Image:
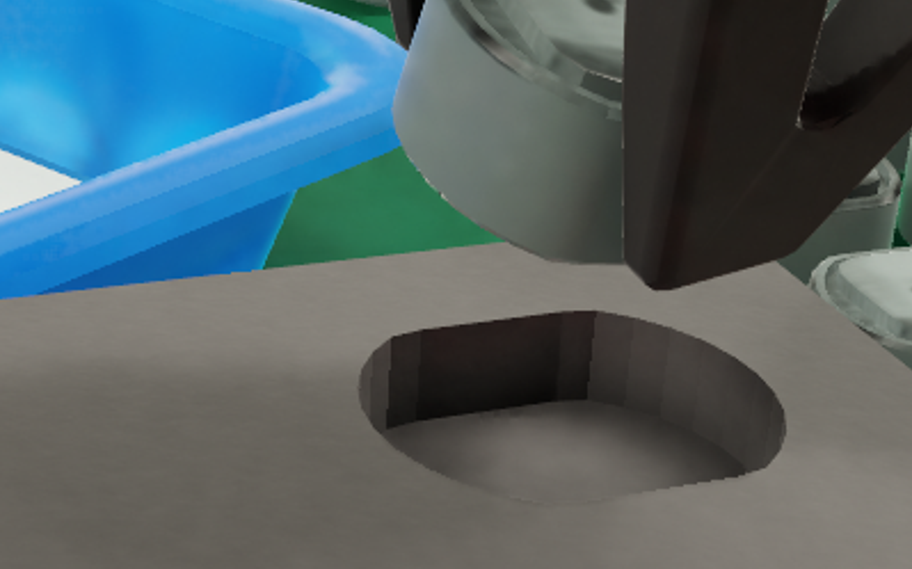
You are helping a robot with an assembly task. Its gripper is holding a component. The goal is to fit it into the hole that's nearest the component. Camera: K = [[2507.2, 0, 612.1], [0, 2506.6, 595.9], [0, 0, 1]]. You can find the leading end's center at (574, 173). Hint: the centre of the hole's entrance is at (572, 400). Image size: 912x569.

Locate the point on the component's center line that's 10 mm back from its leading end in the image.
(621, 55)
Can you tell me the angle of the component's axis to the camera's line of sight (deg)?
61°
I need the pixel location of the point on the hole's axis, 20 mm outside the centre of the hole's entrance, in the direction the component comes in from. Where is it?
(597, 153)
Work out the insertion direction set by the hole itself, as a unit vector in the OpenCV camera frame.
[-0.10, 0.85, 0.52]
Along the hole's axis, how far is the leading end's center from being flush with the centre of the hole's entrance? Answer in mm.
18.8 mm
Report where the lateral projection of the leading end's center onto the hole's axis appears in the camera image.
(596, 169)
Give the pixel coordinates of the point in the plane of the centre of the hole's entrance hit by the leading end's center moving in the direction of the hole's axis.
(552, 405)
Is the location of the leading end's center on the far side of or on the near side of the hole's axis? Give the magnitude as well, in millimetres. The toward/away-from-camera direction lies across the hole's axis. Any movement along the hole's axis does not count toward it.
Near side, 1.3 mm
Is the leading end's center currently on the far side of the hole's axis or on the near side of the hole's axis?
Near side
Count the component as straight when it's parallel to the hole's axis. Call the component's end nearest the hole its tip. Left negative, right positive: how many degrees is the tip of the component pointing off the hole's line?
-14°
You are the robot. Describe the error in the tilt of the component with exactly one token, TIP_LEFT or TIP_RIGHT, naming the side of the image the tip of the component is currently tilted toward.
TIP_LEFT
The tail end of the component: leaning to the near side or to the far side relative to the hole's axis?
Near side
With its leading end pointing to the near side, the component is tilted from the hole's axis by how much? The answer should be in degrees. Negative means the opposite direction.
-8
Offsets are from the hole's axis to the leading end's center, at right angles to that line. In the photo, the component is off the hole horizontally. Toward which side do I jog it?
The right side
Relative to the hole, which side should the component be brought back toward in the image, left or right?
Right
